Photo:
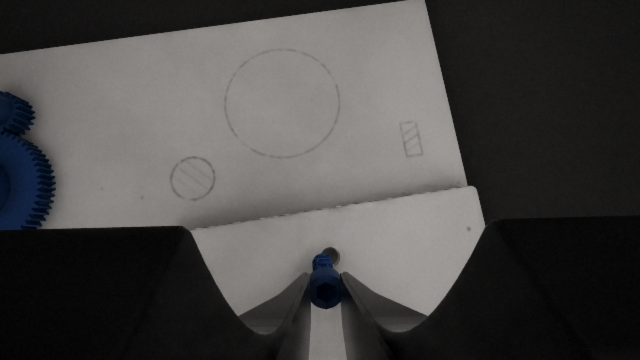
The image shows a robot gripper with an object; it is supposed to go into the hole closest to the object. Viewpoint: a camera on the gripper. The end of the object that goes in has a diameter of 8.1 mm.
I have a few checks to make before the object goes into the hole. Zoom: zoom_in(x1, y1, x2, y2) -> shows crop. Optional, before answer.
zoom_in(280, 220, 380, 320)
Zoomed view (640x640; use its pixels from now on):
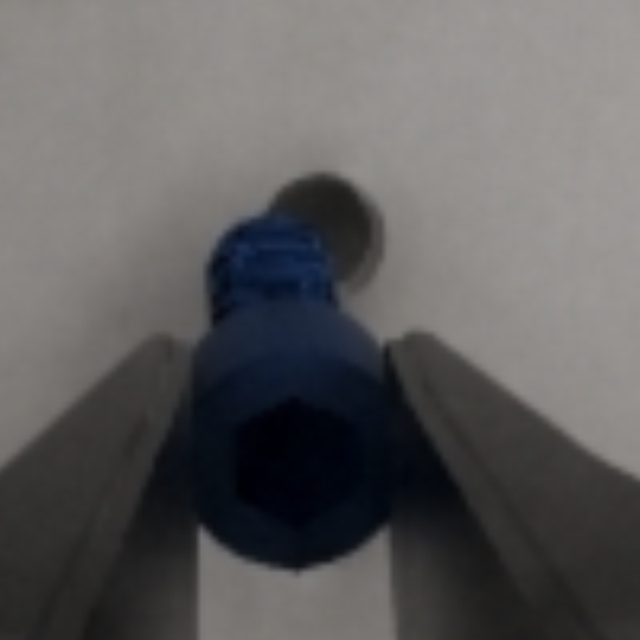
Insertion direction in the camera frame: [-0.02, 0.17, 0.98]
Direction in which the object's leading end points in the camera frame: [-0.05, -0.14, 0.99]
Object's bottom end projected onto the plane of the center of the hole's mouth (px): [263, 259]
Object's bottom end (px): [268, 270]
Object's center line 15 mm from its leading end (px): [281, 363]
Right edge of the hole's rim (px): [384, 238]
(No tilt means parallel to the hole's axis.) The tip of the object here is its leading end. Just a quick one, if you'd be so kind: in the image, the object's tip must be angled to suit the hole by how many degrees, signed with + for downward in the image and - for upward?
+18°
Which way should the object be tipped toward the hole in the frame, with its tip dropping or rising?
dropping
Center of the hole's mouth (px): [322, 238]
